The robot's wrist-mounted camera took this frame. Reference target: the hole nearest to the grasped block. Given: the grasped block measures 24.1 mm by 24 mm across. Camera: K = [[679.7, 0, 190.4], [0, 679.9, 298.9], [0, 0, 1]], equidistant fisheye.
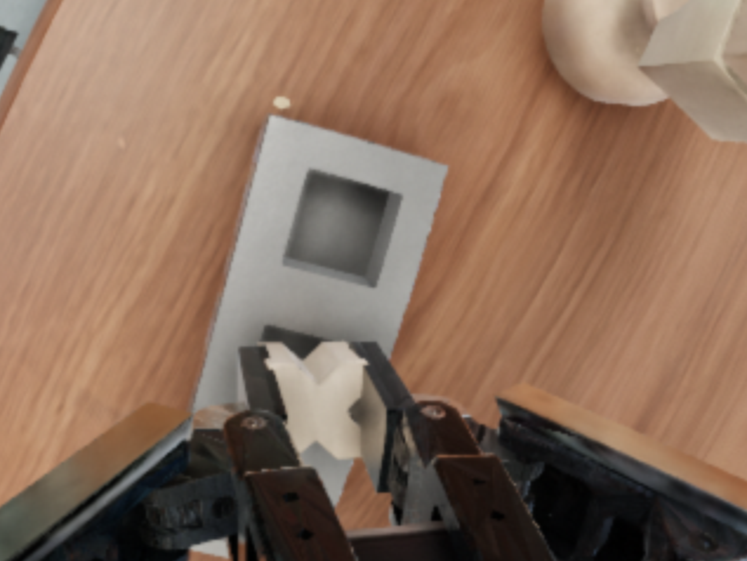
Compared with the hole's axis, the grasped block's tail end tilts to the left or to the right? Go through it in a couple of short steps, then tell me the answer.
Leading end at (300, 385)
20 mm back along its center line: (313, 407)
If it were straight, that would be at (308, 415)
The difference has a component of 6.8 px to the right
At about 4.19 px/mm, that's 6.8 / 4.19 = 1.6 mm
Its tail end leans asin(1.6 / 20) = 5° that way, so its leading end points to the left
Answer: right

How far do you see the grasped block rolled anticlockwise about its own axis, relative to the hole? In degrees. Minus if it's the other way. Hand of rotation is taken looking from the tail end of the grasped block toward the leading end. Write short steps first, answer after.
Across its leading end, its midline runs from (255, 386) to (344, 384)
Matched to the hole, that would run from (257, 375) to (342, 395)
So it's rolled about 15° anticlockwise
Answer: 15

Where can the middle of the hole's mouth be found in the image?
(297, 380)

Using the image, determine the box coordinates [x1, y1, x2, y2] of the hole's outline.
[238, 323, 357, 432]

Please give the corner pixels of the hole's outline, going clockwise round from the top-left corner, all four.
(264, 323), (357, 347), (328, 432), (238, 411)

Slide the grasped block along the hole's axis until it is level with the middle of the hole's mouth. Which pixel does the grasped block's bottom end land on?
(298, 378)
